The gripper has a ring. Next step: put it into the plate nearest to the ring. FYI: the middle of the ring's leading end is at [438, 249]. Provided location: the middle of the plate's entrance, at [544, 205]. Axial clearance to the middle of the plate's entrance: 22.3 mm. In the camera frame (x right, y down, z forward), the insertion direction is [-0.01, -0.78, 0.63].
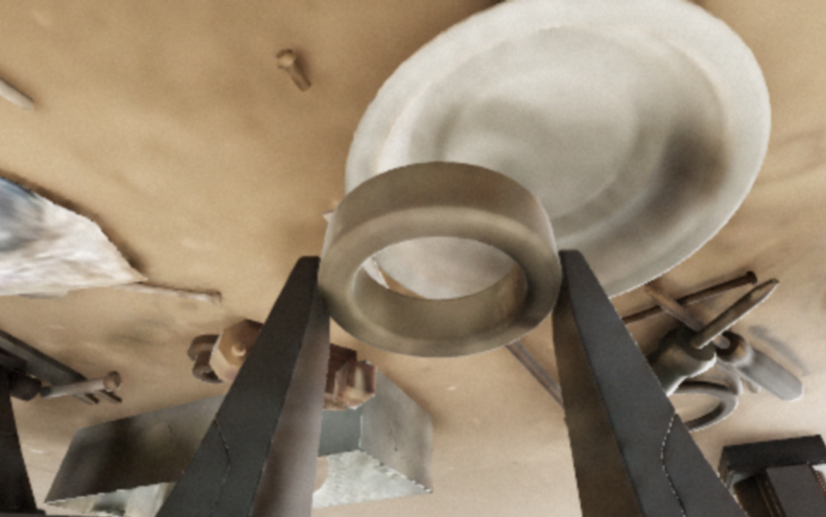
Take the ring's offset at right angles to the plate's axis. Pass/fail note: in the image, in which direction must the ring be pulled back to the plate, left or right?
Right

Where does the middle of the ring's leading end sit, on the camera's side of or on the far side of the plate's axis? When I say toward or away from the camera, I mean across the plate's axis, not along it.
Camera's side

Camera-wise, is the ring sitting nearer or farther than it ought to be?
nearer

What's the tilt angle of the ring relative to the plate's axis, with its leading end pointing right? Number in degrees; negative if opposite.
1
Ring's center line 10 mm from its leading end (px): [439, 285]
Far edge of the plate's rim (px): [547, 308]
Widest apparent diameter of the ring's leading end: 225 px
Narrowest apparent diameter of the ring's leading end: 153 px
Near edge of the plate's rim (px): [539, 15]
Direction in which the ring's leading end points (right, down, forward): [0.00, -0.77, 0.63]
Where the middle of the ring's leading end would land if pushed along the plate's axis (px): [436, 183]
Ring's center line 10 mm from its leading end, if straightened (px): [439, 285]
